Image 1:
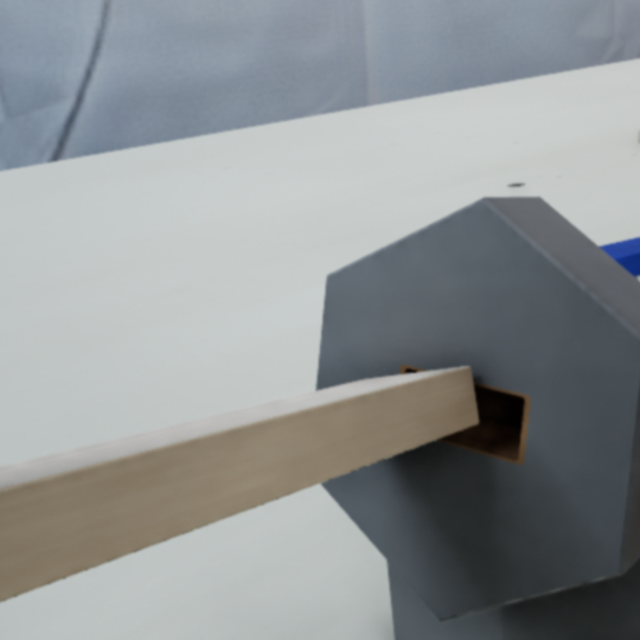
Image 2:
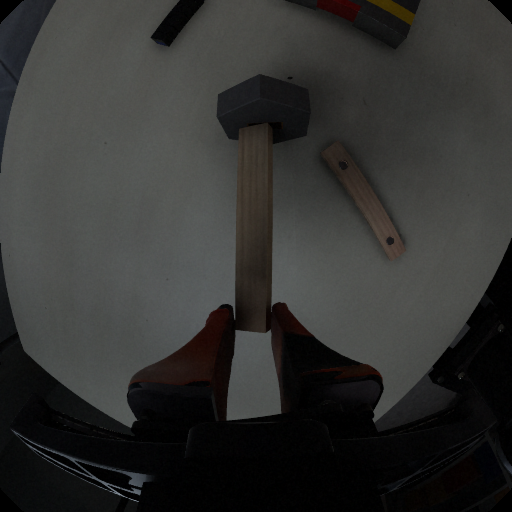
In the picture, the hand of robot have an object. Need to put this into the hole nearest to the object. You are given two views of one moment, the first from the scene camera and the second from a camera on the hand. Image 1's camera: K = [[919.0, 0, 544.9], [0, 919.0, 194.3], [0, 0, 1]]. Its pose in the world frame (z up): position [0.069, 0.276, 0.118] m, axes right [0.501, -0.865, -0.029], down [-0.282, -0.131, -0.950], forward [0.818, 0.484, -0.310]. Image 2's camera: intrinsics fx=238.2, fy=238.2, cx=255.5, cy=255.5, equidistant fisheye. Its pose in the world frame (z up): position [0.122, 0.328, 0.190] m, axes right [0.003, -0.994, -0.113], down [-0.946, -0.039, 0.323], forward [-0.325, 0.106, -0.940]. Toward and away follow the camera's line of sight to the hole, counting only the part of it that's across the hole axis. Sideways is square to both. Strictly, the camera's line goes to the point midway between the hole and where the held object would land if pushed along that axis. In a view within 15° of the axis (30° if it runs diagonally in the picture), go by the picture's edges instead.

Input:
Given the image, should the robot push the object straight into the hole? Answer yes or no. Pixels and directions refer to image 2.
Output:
No. Turn the object 18° clockwise, as seen from its tail end. Shift the object 5.3 mm to the right. Then push it straight in.
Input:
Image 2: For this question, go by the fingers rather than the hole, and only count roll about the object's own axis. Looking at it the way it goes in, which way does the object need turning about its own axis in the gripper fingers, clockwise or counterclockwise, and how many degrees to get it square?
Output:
26° clockwise
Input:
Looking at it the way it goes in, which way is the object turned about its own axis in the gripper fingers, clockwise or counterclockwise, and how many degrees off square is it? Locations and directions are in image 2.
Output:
26° counterclockwise
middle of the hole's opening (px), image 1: [459, 413]
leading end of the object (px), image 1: [420, 400]
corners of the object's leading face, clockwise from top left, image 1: [364, 379], [472, 365], [481, 424], [371, 434]
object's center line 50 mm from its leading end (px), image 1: [56, 509]
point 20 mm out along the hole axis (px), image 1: [359, 452]
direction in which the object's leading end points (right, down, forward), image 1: [0.46, 0.03, 0.89]
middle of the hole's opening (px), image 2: [265, 126]
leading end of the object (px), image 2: [255, 128]
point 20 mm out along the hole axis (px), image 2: [265, 158]
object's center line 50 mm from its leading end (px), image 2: [254, 216]
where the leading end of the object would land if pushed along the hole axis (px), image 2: [255, 126]
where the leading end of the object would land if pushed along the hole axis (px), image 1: [426, 398]
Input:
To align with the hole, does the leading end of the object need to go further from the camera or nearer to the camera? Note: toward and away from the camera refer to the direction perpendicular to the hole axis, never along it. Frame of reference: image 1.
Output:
nearer
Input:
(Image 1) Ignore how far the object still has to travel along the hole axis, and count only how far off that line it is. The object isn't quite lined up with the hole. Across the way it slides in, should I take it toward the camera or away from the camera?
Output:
toward
